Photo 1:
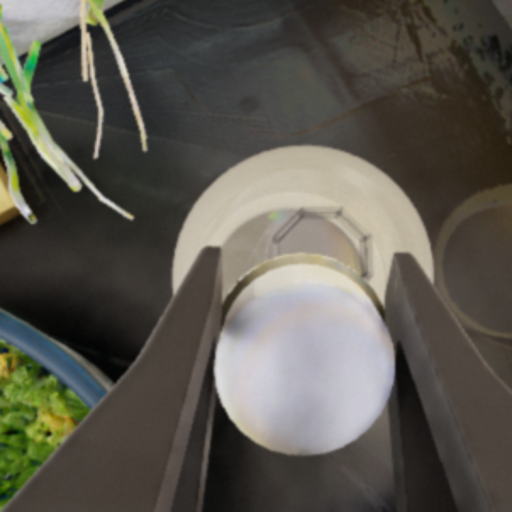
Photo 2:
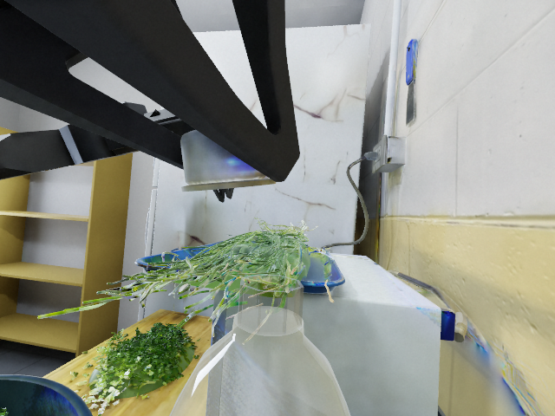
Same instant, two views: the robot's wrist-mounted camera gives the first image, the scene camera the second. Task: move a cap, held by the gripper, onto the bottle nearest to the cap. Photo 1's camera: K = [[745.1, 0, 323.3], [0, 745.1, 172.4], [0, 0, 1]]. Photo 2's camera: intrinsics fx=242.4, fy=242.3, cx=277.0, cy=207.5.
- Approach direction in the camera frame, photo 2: [-0.07, 1.00, -0.04]
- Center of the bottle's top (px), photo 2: (271, 282)
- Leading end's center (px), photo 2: (230, 187)
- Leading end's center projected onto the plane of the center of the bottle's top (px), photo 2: (223, 286)

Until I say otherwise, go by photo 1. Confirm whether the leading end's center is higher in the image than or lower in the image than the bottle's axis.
Lower

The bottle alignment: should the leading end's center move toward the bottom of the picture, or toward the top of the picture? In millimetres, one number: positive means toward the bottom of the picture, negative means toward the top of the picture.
-18.1
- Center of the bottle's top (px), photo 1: (323, 256)
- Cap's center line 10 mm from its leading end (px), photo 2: (227, 158)
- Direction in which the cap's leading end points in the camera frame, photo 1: [-0.06, -0.04, 1.00]
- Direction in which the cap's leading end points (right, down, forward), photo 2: [0.08, 0.99, 0.12]
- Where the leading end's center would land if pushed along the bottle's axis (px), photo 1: (295, 333)
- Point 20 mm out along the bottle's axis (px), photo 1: (330, 249)

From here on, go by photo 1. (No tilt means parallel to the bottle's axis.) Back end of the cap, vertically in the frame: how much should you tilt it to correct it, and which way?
12°, up
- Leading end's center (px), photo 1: (302, 340)
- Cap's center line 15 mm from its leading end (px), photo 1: (305, 364)
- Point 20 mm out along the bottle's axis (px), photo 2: (274, 231)

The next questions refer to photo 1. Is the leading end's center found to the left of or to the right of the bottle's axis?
Left

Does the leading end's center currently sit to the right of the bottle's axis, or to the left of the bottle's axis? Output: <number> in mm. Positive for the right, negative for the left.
-6.5

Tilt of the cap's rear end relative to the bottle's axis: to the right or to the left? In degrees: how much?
Left, 1 degree
